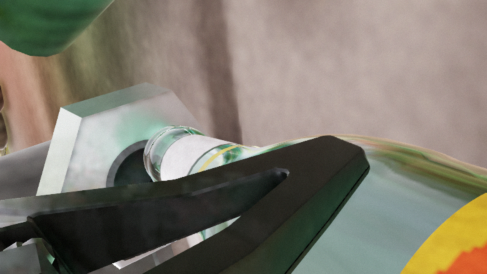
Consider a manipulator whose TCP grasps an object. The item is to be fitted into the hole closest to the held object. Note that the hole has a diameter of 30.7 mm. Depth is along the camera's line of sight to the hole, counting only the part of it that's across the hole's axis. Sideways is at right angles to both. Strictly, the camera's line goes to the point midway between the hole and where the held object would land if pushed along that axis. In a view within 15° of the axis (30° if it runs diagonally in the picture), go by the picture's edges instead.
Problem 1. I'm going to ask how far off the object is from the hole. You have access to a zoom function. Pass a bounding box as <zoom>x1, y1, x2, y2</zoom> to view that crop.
<zoom>50, 80, 240, 270</zoom>
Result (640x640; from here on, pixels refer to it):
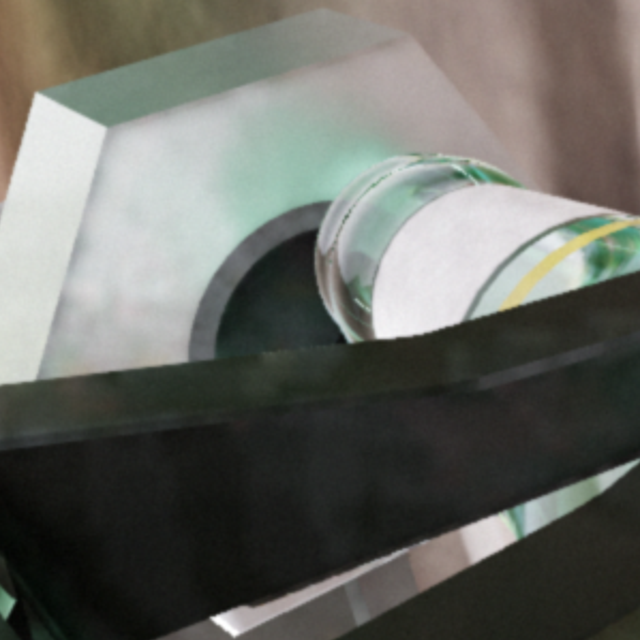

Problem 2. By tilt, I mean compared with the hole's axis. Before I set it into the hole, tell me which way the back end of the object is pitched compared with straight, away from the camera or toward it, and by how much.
Toward the camera by 8°

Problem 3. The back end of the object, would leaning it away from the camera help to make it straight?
Yes

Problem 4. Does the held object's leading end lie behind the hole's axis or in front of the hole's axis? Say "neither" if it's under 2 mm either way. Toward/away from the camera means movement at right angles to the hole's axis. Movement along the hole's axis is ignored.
neither

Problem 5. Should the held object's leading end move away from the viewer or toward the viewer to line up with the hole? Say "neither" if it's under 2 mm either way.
neither

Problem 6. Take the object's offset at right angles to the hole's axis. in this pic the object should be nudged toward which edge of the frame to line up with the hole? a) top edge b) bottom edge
b

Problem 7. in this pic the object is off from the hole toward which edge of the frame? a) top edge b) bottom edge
a

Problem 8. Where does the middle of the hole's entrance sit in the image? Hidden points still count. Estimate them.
(323, 339)

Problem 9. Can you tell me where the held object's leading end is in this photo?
(407, 249)

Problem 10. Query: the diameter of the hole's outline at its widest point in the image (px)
235 px

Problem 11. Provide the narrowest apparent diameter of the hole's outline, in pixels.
196 px

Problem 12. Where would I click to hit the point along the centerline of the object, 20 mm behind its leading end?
(467, 287)

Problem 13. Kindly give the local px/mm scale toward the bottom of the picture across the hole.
7.6

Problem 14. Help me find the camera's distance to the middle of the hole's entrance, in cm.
24.0 cm

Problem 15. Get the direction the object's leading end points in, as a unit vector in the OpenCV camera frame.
[-0.48, -0.20, 0.85]

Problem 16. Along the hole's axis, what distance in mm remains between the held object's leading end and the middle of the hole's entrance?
6 mm

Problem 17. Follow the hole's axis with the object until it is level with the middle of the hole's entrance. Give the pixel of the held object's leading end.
(383, 237)

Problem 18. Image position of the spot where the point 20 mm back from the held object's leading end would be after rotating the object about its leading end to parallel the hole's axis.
(489, 289)

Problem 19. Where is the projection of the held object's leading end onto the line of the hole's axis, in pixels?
(347, 353)
